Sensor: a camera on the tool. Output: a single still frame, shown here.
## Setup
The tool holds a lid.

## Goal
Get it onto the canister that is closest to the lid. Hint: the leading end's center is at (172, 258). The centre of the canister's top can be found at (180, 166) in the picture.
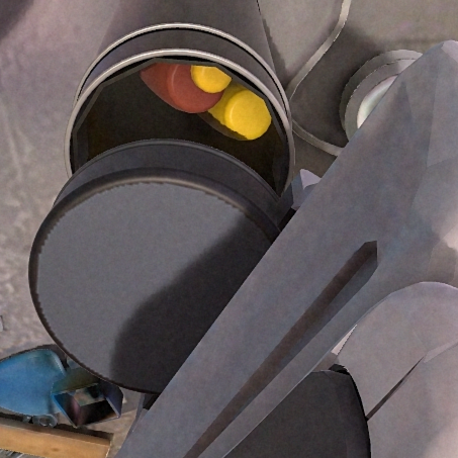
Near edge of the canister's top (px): (187, 48)
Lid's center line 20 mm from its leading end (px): (164, 292)
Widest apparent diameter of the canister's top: 233 px
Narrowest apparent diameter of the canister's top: 206 px
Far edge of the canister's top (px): (174, 258)
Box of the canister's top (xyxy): [63, 51, 293, 258]
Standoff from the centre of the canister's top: 26.6 mm
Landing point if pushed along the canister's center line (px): (174, 215)
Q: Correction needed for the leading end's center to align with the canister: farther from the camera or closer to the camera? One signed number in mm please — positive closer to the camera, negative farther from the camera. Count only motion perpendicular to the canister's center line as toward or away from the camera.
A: 20.4
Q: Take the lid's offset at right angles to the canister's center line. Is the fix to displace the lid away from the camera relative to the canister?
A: No
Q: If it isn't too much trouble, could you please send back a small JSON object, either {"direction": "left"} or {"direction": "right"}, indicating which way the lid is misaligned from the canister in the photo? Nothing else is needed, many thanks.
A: {"direction": "left"}
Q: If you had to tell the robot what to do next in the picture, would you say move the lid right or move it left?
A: I'd say move it right.
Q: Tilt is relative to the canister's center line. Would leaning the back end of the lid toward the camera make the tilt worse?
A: Yes
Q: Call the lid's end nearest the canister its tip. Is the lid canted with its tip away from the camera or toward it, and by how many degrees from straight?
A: Tip away from the camera, 6°
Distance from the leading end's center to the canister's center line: 20.4 mm
